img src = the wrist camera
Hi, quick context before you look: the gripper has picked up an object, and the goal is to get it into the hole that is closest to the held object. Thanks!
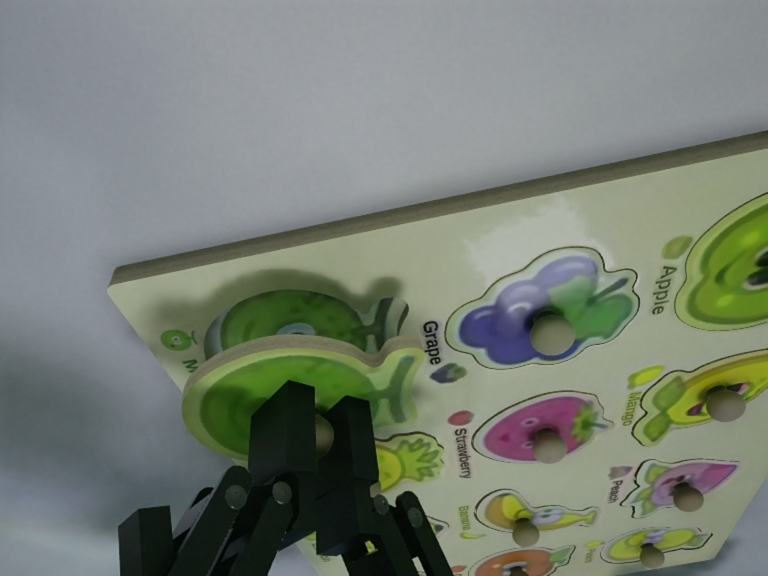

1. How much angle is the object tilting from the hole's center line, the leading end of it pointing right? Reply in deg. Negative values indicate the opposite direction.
-4
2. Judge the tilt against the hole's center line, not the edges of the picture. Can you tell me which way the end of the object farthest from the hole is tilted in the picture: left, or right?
Right
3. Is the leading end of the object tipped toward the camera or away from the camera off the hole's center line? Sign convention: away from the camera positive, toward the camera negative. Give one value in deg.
-4
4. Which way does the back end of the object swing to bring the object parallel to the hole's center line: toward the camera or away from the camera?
Toward
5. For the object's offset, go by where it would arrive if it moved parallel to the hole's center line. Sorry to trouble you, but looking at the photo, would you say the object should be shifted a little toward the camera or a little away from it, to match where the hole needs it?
away
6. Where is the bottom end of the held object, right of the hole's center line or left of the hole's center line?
Left
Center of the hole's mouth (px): [314, 351]
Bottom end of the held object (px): [313, 393]
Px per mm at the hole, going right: 3.3
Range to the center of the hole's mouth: 17.0 cm
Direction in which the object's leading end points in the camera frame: [-0.17, -0.73, 0.66]
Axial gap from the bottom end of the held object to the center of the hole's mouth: 24.0 mm
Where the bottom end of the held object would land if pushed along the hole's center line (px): [312, 323]
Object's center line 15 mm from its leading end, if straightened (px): [314, 445]
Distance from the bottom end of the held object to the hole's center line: 12.4 mm
